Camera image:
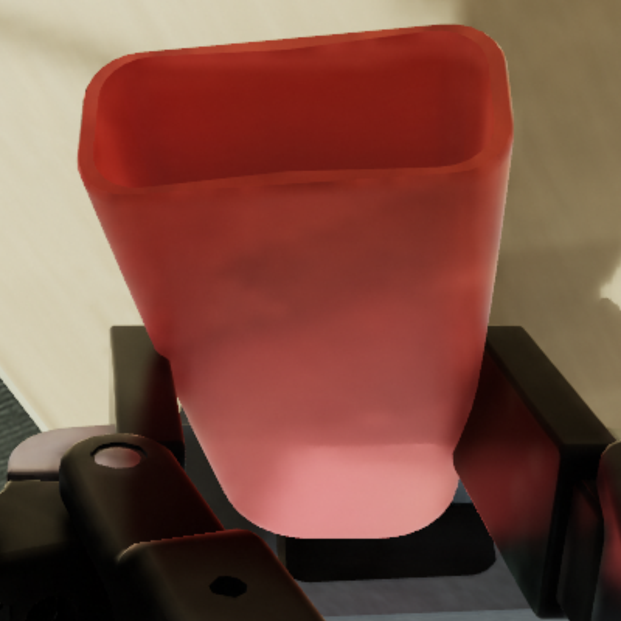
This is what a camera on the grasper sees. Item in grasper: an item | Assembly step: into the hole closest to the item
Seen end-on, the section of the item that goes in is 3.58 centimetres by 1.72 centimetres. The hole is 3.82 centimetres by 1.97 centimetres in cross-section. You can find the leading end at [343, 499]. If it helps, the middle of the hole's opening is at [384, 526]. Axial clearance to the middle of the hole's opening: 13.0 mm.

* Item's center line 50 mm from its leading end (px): [323, 363]
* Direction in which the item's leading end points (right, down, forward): [0.22, 0.50, 0.84]
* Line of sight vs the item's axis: 22°
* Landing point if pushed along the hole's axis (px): [349, 531]
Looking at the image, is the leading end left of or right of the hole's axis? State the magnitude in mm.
Left, 6.2 mm
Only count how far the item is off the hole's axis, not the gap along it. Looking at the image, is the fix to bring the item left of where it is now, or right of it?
The fix is to bring it right.
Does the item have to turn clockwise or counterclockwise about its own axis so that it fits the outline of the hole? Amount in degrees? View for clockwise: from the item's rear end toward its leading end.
Counterclockwise, 2°
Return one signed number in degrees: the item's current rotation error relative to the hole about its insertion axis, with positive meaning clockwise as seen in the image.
2
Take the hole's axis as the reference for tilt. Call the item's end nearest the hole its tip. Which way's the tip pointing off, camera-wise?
Away from the camera.
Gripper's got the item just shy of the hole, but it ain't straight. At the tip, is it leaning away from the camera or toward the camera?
Away
